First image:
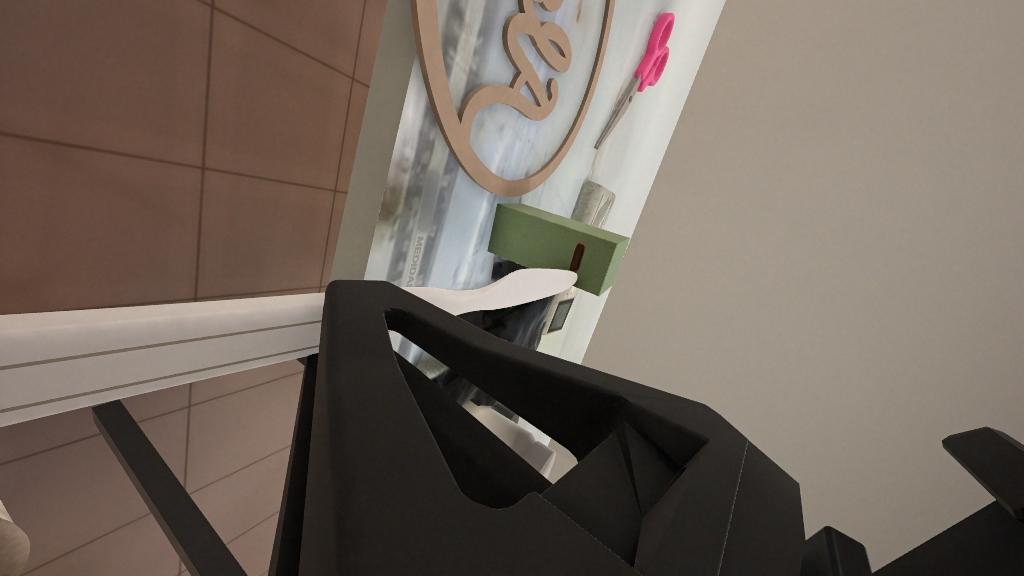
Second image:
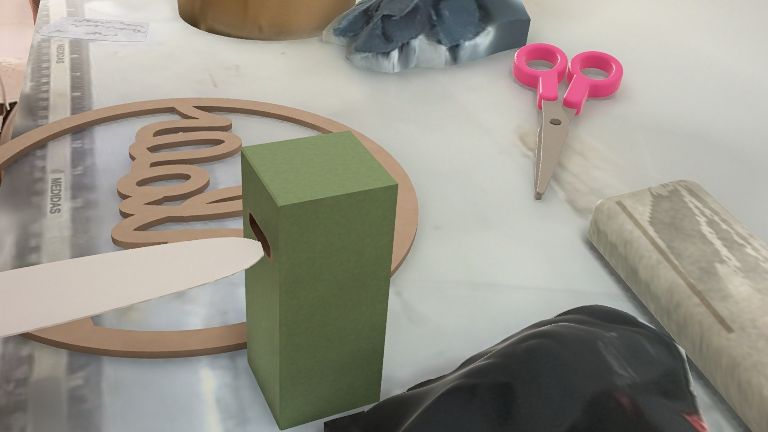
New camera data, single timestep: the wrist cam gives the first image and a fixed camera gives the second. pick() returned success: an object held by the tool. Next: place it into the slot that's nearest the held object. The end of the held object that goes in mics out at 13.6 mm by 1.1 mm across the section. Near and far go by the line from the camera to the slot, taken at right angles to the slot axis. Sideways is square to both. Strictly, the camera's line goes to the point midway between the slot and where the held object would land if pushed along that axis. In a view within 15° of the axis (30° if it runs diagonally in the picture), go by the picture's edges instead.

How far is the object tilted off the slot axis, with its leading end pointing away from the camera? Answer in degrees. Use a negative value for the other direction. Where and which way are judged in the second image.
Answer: -9
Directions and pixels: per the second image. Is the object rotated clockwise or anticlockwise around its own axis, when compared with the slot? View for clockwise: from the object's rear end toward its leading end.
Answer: Clockwise
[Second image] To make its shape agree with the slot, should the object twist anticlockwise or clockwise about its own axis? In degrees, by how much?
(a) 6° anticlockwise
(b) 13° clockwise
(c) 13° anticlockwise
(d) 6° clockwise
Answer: c
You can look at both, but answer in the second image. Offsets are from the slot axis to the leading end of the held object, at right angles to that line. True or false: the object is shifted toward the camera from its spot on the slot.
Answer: True
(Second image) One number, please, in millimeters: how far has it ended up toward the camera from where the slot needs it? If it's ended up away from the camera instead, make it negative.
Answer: +11.2 mm
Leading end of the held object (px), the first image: (575, 280)
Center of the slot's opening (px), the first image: (576, 259)
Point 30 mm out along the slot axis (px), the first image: (555, 268)
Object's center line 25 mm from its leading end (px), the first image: (555, 283)
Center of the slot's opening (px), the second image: (259, 234)
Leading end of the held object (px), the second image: (262, 248)
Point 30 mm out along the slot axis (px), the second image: (143, 257)
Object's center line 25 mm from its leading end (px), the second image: (160, 270)
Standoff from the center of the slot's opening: 2.9 mm
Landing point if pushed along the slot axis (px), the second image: (273, 246)
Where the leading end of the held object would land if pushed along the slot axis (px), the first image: (576, 279)
